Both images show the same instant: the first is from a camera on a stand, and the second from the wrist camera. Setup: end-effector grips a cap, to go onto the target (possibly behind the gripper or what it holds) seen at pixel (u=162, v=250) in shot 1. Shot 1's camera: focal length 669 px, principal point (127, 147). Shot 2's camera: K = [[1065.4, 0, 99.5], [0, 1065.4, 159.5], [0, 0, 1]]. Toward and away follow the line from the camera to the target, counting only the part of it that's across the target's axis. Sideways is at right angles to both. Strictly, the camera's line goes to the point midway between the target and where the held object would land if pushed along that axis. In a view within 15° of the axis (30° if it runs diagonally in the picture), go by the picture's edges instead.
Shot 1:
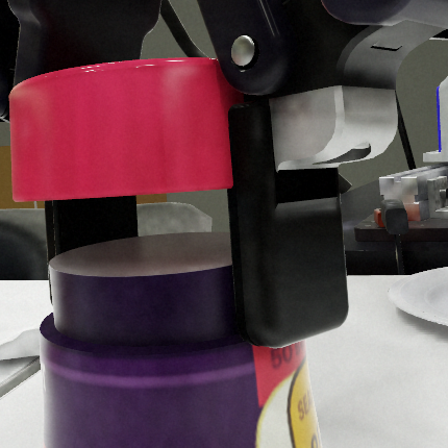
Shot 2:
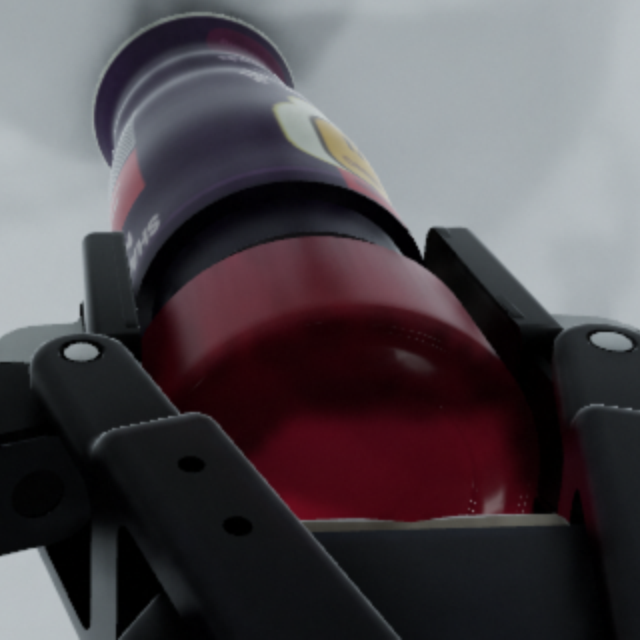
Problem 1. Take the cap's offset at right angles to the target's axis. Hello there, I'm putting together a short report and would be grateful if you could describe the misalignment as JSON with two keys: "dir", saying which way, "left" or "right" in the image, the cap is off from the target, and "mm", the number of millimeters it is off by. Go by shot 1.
{"dir": "left", "mm": 1.4}

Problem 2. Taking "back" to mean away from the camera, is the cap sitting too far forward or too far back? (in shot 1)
too far back

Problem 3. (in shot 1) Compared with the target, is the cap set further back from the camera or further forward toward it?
Further back

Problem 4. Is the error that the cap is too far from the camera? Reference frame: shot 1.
Yes

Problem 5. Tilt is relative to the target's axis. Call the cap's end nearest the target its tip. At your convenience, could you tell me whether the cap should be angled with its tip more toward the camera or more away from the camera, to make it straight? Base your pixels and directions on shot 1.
Away
